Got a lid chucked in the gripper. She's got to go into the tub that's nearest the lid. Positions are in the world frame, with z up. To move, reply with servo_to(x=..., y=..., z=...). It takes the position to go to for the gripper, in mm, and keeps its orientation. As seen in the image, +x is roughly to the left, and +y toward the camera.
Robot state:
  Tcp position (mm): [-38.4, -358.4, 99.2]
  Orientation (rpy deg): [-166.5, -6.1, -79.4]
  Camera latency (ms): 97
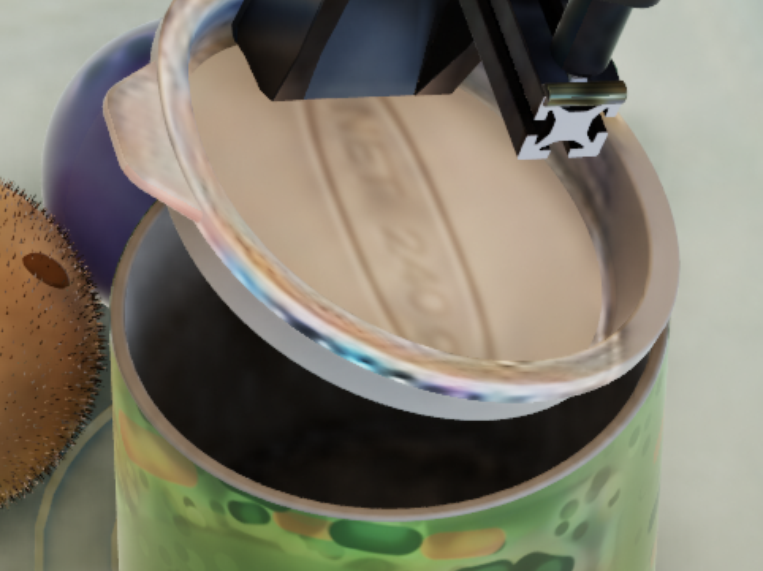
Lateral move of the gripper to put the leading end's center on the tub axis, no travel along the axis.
servo_to(x=-39.7, y=-358.1, z=99.2)
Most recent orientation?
[-166.5, -6.1, -79.4]
